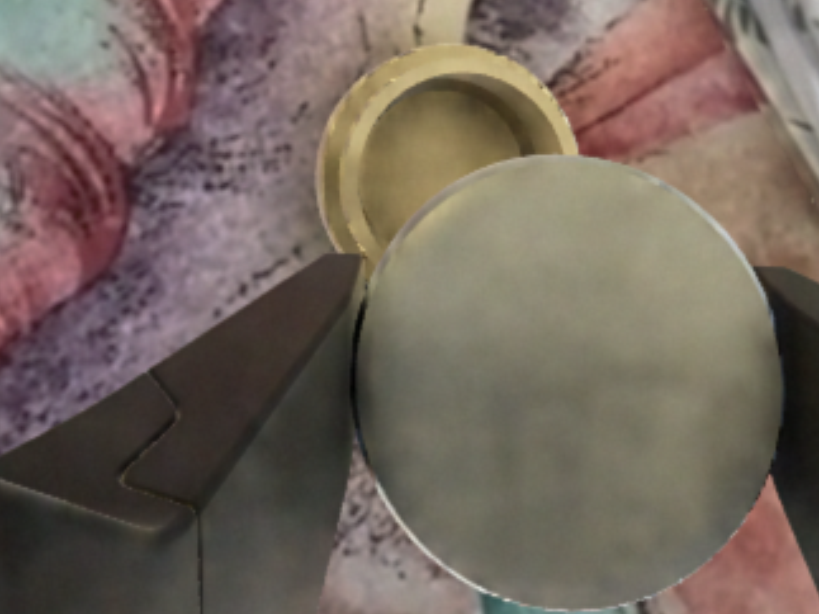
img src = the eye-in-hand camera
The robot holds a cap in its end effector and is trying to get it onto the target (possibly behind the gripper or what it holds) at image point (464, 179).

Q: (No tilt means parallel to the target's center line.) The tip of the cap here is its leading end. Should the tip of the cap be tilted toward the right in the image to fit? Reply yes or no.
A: no
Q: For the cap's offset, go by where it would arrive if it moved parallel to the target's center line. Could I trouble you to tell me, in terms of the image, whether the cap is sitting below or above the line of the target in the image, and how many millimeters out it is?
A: Below, 16 mm
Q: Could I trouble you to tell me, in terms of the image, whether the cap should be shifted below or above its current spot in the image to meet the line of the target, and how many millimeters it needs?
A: Above, 16 mm
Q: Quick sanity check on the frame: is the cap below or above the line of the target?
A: Below
